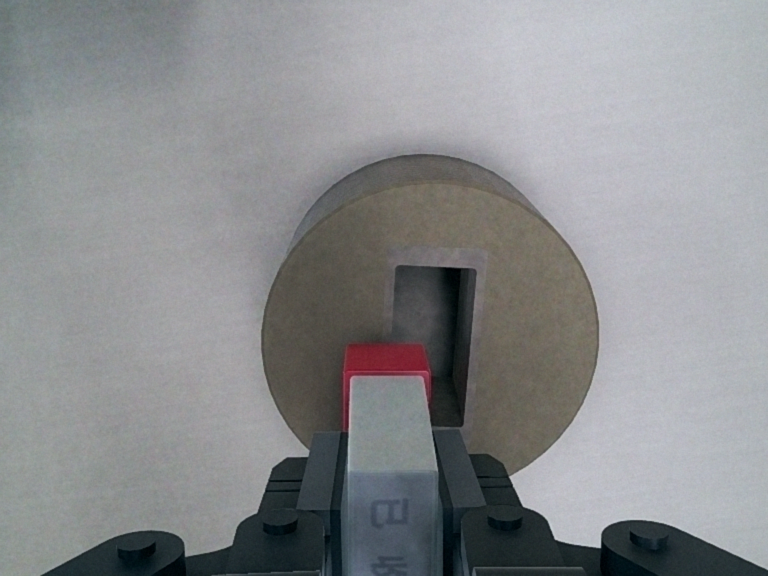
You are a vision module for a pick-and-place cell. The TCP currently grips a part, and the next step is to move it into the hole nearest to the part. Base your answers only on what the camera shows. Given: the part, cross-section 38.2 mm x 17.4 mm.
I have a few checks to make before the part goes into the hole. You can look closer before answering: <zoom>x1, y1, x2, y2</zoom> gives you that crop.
<zoom>190, 126, 640, 576</zoom>
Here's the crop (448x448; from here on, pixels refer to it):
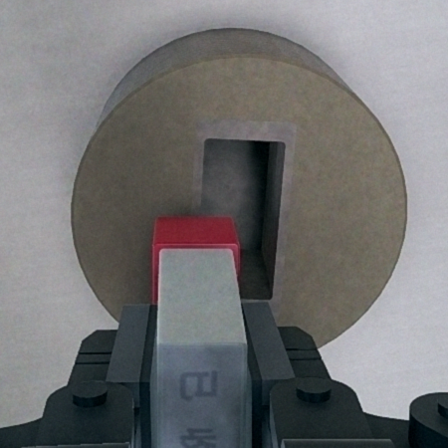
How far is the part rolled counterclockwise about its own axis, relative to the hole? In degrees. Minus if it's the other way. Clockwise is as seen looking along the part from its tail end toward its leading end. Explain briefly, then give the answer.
Across its leading end, its midline runs from (155, 297) to (231, 297)
Matched to the hole, that would run from (155, 295) to (231, 298)
So it's rolled about 2° counterclockwise
Final answer: 2
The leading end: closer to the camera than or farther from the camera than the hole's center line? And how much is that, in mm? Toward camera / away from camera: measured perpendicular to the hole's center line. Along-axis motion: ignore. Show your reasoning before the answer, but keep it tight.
Leading end at (193, 297), hole at (239, 221)
Gap along the axis ≈ 4.1 mm
Pushed straight in, it lands at (193, 289)
Its miss has a component of 63.4 px farther from the camera
Scale that way ≈ 3.98 px/mm
Offset = 63.4 / 3.98 = 15.9 mm
Final answer: Farther, 15.9 mm
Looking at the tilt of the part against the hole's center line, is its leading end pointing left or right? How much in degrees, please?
Left, 1°
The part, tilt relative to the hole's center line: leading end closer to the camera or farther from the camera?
Farther
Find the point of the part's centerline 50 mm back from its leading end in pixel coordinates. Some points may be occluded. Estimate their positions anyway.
(199, 399)
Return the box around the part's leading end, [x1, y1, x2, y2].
[155, 216, 232, 375]
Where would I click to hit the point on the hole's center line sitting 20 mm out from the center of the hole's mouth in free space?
(245, 257)
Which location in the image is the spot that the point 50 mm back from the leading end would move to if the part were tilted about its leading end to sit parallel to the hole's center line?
(195, 431)
